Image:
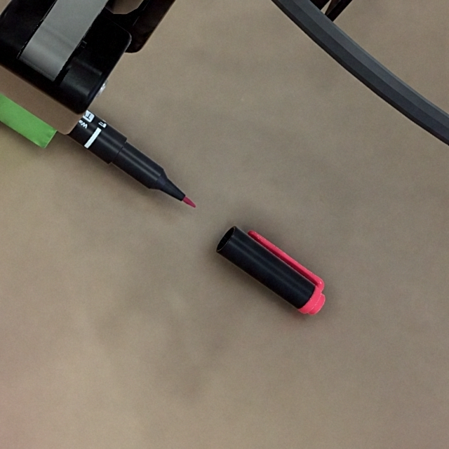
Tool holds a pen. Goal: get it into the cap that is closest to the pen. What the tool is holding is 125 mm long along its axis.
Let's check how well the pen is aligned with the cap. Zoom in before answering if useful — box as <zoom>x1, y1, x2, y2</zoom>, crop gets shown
<zoom>120, 120, 270, 270</zoom>
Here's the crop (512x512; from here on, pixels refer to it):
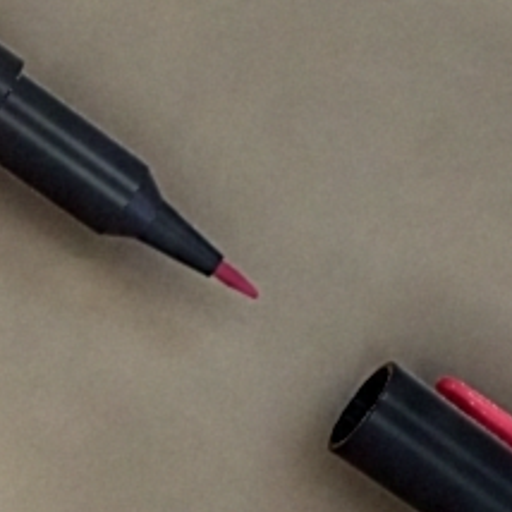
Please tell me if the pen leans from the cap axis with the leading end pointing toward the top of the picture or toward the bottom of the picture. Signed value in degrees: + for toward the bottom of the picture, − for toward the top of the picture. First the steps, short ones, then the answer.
Leading end at x=258, y=297
20 mm back along its center line: x=91, y=177
If it were straight, that would be at x=91, y=176
The difference has a component of 1.1 px toward the bottom of the picture
At about 10.48 px/mm, that's 1.1 / 10.48 = 0.1 mm
Its rear end leans asin(0.1 / 20) = 0° that way
=> 0
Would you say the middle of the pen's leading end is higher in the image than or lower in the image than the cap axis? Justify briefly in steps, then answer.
Leading end at x=258, y=297, cap at x=360, y=405
Gap along the axis ≈ 13.9 mm
Pushed straight in, it lands at x=372, y=379
Its miss has a component of 28.1 px toward the top of the picture
Scale that way ≈ 10.3 px/mm
Offset = 28.1 / 10.3 = 2.7 mm
=> Higher
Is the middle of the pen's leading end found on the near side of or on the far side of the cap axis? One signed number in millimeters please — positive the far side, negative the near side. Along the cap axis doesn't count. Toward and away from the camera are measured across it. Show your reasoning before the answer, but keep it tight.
Leading end at x=258, y=297, cap at x=360, y=405
Gap along the axis ≈ 13.9 mm
Pushed straight in, it lands at x=372, y=379
Its miss has a component of 5.2 px to the far side
Scale that way ≈ 2.25 px/mm
Offset = 5.2 / 2.25 = 2.3 mm
=> 2.3
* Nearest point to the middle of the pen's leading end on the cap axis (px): x=245, y=322
